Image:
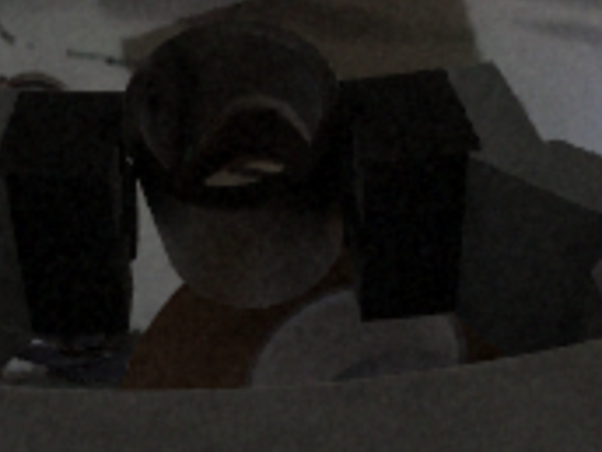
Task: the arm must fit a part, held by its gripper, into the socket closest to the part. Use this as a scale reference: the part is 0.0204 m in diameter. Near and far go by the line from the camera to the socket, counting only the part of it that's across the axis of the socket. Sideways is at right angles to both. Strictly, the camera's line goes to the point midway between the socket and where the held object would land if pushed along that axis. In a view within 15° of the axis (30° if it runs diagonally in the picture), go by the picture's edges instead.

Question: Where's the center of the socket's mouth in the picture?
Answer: [352, 371]

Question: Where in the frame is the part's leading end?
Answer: [254, 227]

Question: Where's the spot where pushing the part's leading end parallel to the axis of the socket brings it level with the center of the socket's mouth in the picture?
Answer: [300, 297]

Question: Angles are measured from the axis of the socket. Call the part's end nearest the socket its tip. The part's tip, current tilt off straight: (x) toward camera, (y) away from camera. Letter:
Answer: y

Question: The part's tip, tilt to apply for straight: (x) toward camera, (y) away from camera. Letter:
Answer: x

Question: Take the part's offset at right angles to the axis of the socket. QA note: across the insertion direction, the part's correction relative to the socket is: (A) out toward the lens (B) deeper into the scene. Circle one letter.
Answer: A

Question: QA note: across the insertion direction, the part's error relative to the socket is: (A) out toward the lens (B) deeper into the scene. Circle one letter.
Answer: B

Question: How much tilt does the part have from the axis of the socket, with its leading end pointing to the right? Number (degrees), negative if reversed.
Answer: -9

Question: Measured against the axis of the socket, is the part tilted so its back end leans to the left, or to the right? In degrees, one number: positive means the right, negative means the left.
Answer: +9
